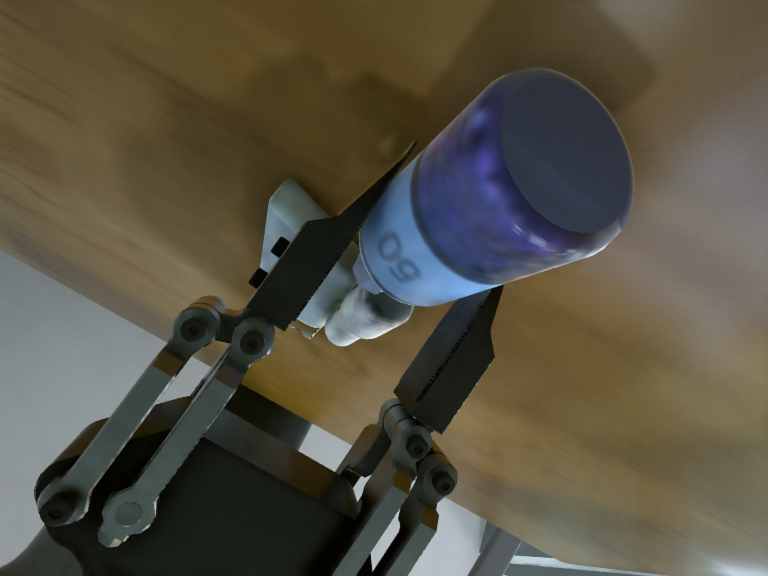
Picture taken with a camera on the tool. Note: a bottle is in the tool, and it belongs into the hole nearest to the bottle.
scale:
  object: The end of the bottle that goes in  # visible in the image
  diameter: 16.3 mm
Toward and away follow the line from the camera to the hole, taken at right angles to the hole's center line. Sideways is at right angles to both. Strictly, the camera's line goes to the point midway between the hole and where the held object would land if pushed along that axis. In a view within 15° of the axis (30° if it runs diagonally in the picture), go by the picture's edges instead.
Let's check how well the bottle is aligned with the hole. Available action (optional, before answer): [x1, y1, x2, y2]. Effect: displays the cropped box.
[270, 180, 470, 380]
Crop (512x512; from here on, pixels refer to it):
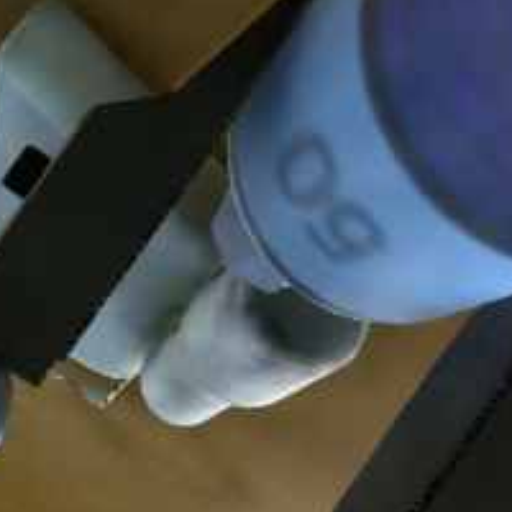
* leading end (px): (268, 233)
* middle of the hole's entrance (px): (310, 298)
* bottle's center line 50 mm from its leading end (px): (440, 129)
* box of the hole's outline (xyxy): [254, 240, 363, 359]
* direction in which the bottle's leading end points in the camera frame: [-0.39, 0.19, 0.90]
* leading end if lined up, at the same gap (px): (326, 288)
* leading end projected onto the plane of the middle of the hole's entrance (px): (253, 245)
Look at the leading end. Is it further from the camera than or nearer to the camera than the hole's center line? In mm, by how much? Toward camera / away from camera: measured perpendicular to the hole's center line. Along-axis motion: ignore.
nearer, 2.9 mm
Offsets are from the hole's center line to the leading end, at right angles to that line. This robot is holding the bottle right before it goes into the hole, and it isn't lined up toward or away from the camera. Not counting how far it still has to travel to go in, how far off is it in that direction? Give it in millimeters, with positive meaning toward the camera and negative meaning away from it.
+2.9 mm
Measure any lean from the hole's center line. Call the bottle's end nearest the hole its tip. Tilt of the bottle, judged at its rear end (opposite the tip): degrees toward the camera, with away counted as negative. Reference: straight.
10°
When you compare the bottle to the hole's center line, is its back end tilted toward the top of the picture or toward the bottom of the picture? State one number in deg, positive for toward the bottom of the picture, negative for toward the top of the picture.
4
